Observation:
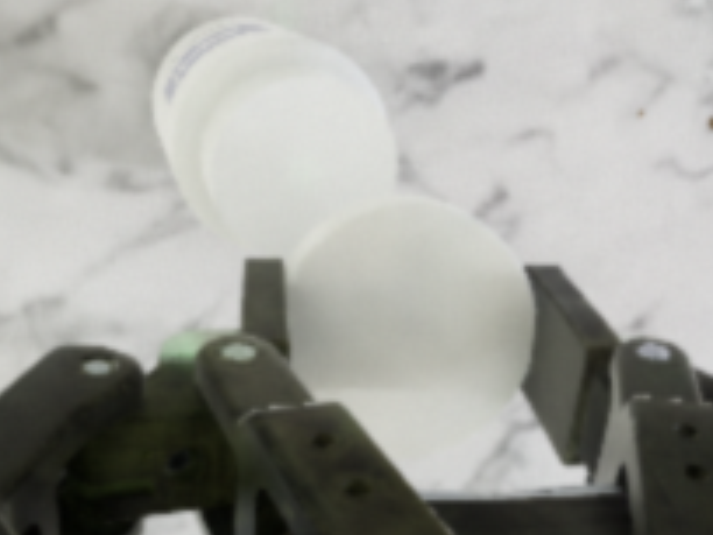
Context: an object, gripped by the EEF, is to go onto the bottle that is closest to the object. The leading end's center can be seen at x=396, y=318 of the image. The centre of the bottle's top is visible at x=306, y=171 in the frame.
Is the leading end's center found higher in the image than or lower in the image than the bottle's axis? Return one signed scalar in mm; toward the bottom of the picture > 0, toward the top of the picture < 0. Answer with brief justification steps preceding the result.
Leading end at x=396, y=318, bottle at x=306, y=171
Gap along the axis ≈ 34.1 mm
Pushed straight on, it lands at x=347, y=260
Its miss has a component of 91.4 px toward the bottom of the picture
Scale that way ≈ 4.45 px/mm
Offset = 91.4 / 4.45 = 20.5 mm
So: 20.5
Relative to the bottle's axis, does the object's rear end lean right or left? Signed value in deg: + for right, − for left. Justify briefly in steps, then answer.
Leading end at x=396, y=318
10 mm back along its center line: x=405, y=332
If it were straight, that would be at x=414, y=340
The difference has a component of 8.8 px left
At about 5.36 px/mm, that's 8.8 / 5.36 = 1.6 mm
Its rear end leans asin(1.6 / 10) = 9° that way, so its leading end points right
So: -9
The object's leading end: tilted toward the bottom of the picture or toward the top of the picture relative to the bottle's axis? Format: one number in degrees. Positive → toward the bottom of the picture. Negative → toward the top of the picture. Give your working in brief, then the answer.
Leading end at x=396, y=318
10 mm back along its center line: x=405, y=332
If it were straight, that would be at x=414, y=340
The difference has a component of 7.8 px toward the top of the picture
At about 5.17 px/mm, that's 7.8 / 5.17 = 1.5 mm
Its rear end leans asin(1.5 / 10) = 9° that way, so its leading end points toward the bottom of the picture
So: 9
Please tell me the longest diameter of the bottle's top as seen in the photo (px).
191
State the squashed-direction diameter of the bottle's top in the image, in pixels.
179
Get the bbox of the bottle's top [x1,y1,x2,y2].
[211, 76, 397, 261]
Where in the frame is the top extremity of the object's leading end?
x=399, y=193
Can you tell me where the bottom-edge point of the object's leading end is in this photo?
x=392, y=436
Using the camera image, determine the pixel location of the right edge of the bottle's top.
x=397, y=167
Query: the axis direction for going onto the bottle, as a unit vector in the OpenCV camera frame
[-0.17, -0.19, 0.97]
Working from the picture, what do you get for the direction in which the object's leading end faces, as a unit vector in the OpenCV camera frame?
[-0.01, -0.04, 1.00]
